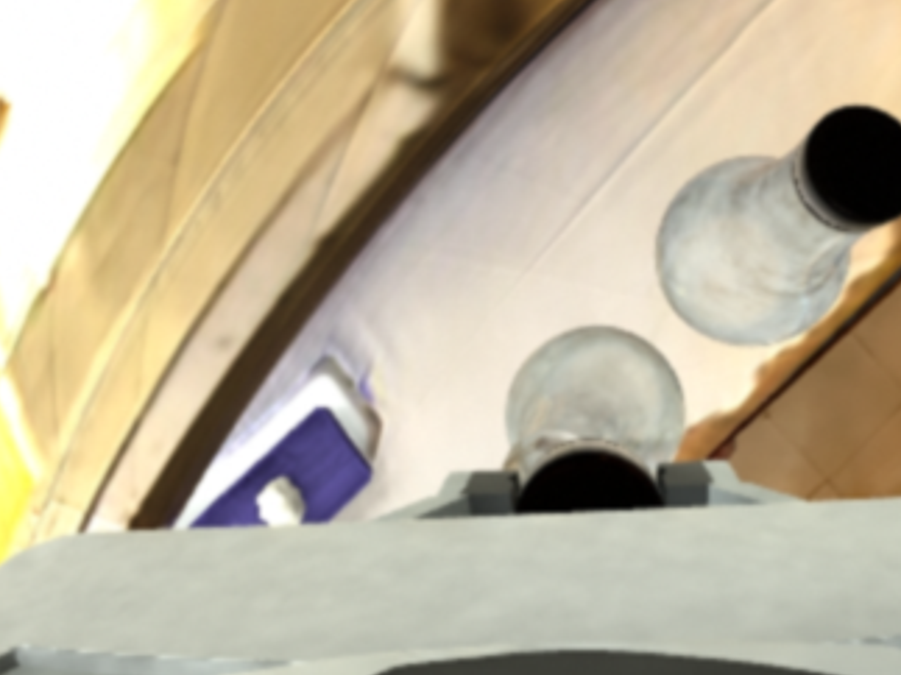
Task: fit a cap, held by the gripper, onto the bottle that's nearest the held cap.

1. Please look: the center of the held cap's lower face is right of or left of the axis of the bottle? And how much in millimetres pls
Right, 12.8 mm
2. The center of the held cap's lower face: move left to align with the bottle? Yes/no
Yes
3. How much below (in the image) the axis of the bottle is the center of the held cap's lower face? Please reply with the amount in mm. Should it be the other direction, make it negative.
-2.2
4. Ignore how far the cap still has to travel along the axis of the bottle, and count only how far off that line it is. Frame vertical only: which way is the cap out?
Toward the top
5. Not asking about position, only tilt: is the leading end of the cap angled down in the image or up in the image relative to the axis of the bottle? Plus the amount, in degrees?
0 degrees
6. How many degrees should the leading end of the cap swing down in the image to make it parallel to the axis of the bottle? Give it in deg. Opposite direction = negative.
0
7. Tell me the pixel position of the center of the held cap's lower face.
(589, 507)
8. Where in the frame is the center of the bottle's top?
(545, 493)
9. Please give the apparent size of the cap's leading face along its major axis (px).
141 px
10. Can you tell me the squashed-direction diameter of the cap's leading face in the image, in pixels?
135 px
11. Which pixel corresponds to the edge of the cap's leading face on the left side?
(519, 507)
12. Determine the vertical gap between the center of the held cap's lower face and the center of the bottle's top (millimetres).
21.0 mm
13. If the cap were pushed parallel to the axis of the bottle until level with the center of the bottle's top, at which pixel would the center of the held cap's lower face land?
(597, 485)
